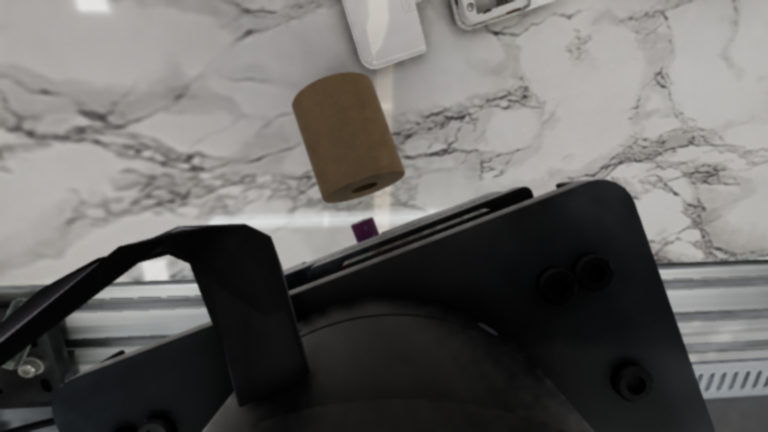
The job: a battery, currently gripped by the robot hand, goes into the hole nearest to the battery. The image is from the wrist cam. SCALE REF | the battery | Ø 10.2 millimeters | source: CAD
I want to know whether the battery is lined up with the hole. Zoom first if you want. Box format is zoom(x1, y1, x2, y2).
zoom(280, 160, 380, 260)
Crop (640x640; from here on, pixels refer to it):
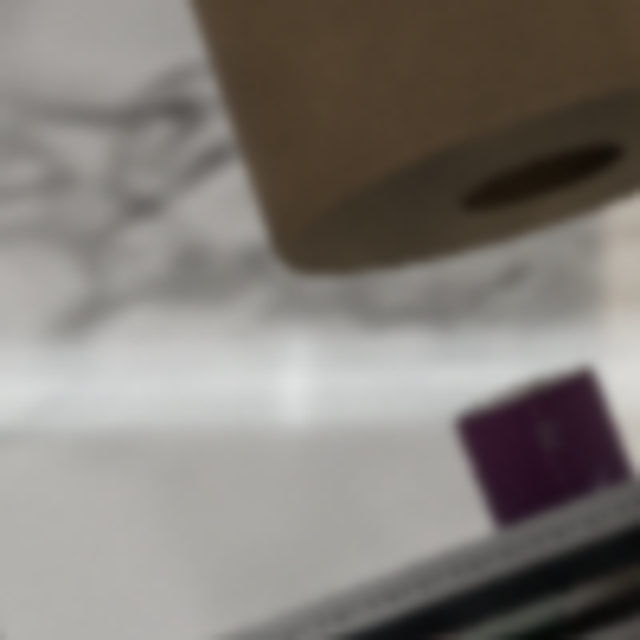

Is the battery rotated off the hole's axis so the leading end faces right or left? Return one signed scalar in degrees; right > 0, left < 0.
-2

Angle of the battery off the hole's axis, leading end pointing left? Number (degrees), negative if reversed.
2

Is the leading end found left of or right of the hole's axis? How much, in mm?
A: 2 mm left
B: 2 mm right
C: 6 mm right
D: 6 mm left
D

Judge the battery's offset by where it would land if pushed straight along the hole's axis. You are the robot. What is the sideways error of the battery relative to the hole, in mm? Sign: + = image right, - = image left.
-6 mm

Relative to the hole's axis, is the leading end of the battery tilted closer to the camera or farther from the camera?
closer

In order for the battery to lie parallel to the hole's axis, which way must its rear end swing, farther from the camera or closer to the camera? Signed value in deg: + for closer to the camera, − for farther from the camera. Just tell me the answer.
11
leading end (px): (519, 385)
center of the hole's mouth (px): (542, 177)
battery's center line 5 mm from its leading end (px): (547, 454)
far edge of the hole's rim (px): (546, 194)
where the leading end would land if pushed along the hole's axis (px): (456, 201)
